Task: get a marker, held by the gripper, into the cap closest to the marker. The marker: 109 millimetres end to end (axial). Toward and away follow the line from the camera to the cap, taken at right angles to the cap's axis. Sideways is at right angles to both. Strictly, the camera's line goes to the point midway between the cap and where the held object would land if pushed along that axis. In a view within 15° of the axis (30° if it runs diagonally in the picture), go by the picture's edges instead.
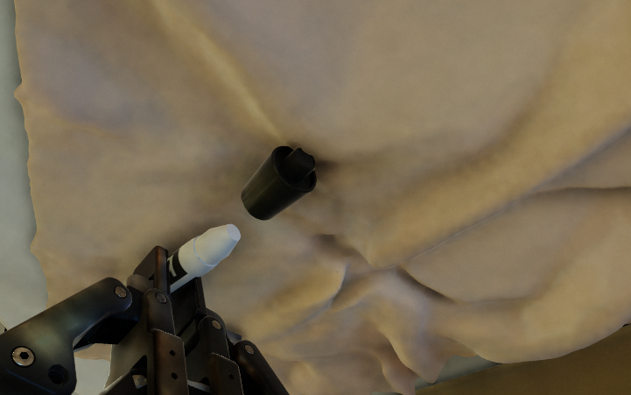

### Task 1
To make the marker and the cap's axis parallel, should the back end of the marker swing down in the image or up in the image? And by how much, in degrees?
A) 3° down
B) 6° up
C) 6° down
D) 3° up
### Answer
C

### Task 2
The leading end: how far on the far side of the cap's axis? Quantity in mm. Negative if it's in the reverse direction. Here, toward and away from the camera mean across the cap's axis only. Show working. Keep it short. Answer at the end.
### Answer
Leading end at [233, 232], cap at [258, 202]
Gap along the axis ≈ 23.2 mm
Pushed straight in, it lands at [264, 204]
Its miss has a component of 3.9 px farther from the camera
Scale that way ≈ 1.7 px/mm
Offset = 3.9 / 1.7 = 2.3 mm
Answer: 2.3

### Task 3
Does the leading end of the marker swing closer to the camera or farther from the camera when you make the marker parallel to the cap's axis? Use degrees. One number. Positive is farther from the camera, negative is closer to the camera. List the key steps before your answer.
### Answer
Leading end at [233, 232]
30 mm back along its center line: [191, 261]
If it were straight, that would be at [201, 261]
The difference has a component of 8.7 px closer to the camera
At about 1.7 px/mm, that's 8.7 / 1.7 = 5.1 mm
Its back end leans asin(5.1 / 30) = 10° that way, so its leading end points farther from the camera
Answer: -10

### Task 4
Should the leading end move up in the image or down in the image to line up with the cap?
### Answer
up
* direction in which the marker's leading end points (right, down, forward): [0.67, -0.47, -0.57]
